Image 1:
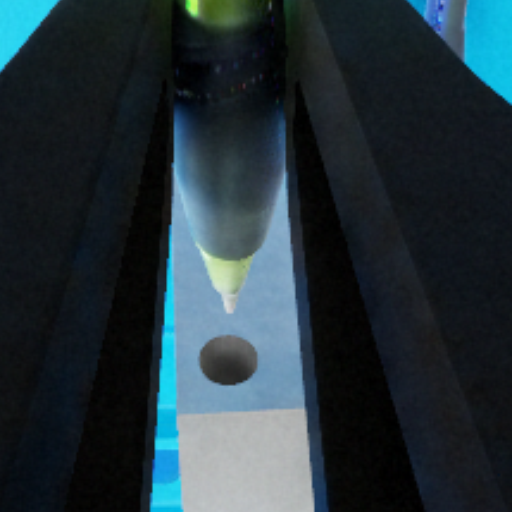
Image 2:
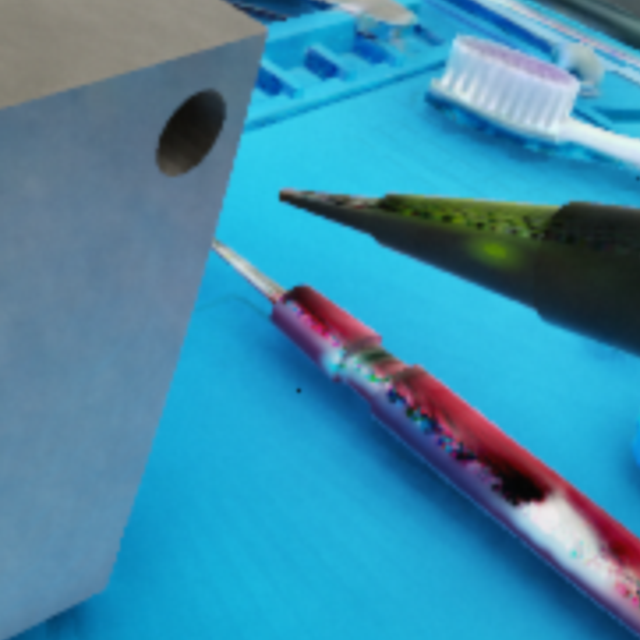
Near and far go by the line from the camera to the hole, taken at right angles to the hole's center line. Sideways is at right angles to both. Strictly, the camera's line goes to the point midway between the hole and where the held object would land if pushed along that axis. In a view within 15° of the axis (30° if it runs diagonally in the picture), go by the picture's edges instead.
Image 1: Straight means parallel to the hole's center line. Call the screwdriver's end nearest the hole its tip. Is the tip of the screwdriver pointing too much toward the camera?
No
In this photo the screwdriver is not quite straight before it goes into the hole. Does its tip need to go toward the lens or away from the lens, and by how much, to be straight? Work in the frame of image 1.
Toward the lens, 20°
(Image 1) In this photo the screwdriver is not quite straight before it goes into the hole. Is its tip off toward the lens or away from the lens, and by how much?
Away from the lens, 20°
